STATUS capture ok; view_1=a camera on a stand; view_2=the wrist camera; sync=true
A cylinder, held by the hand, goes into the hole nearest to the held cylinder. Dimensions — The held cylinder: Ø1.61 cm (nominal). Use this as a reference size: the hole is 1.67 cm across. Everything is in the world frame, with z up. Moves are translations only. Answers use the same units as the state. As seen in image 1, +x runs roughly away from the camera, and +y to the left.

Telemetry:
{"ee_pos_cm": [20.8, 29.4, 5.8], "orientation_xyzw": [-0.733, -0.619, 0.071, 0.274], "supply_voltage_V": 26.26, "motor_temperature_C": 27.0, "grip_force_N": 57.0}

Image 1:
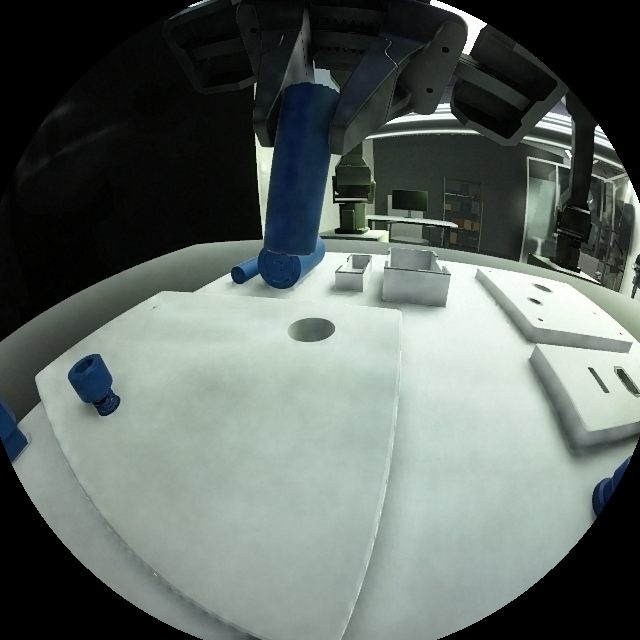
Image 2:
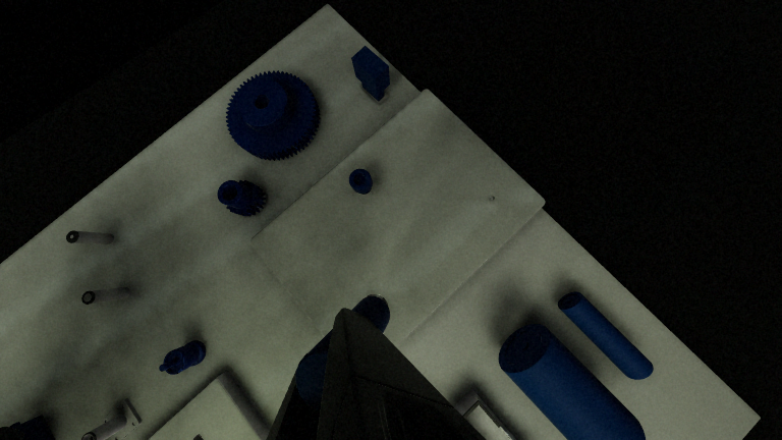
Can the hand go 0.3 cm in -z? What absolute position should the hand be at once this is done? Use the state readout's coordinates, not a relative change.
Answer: [20.8, 29.4, 5.5]
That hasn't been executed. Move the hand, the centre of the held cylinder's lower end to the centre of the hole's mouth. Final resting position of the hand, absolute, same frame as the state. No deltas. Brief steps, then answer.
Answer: Now at [20.8, 29.4, 5.8]
Move by [-0.1, -0.5, -2.8]
x: 20.8 - 0.1 = 20.7
y: 29.4 - 0.5 = 28.9
z: 5.8 - 2.8 = 3.0
So: [20.7, 28.9, 3.0]
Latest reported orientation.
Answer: [-0.733, -0.619, 0.071, 0.274]
